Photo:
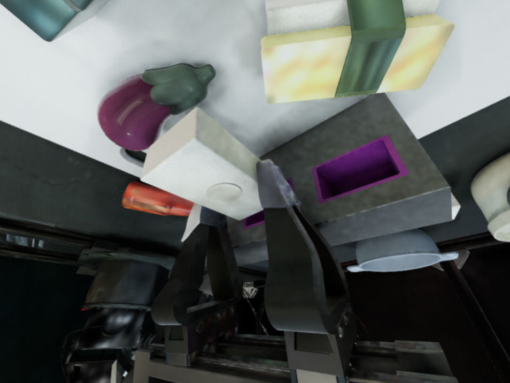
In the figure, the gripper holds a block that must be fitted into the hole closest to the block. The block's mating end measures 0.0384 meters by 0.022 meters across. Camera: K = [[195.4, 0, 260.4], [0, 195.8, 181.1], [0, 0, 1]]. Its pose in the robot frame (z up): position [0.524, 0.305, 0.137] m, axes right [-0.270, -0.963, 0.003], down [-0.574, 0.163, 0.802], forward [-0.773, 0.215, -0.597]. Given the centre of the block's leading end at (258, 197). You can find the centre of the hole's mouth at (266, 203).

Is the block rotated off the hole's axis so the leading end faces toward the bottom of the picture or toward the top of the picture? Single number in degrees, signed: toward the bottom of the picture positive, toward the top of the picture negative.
-1

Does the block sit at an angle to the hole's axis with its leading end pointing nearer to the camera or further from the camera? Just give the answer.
further

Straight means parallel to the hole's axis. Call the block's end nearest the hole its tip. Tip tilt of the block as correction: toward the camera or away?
As correction, the tip should be tilted 7° toward the camera.

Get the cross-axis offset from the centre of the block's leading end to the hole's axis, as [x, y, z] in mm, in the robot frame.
[-0.5, 1.2, -0.8]

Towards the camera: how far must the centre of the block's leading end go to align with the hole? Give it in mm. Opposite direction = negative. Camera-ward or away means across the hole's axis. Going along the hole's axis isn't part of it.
-2

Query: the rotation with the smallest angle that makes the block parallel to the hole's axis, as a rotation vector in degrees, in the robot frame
[-2, 5, 4]

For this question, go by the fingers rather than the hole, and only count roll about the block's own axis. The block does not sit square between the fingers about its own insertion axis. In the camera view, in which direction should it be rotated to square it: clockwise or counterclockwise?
Clockwise

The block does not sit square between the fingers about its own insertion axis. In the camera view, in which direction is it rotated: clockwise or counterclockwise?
Counterclockwise

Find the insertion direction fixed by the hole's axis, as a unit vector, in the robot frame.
[-0.92, -0.39, 0.00]

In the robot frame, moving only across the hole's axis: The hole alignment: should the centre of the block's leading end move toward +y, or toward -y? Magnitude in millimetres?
+y, 1 mm

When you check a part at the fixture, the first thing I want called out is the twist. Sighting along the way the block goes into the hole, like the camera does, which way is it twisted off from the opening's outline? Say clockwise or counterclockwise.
counterclockwise

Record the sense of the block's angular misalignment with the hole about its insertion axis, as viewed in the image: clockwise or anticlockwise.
anticlockwise

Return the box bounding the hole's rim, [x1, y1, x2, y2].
[245, 180, 292, 226]

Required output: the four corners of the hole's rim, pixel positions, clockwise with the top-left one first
(247, 198), (288, 180), (292, 210), (245, 226)

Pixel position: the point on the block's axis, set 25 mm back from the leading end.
(235, 184)

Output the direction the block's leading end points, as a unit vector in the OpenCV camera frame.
[0.57, 0.40, 0.72]

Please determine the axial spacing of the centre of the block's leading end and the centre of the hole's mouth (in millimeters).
12 mm

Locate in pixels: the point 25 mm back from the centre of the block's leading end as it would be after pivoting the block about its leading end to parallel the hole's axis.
(233, 181)

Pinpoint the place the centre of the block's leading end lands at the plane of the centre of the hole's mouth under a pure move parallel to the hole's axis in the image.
(268, 204)

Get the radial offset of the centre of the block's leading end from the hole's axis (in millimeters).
2 mm
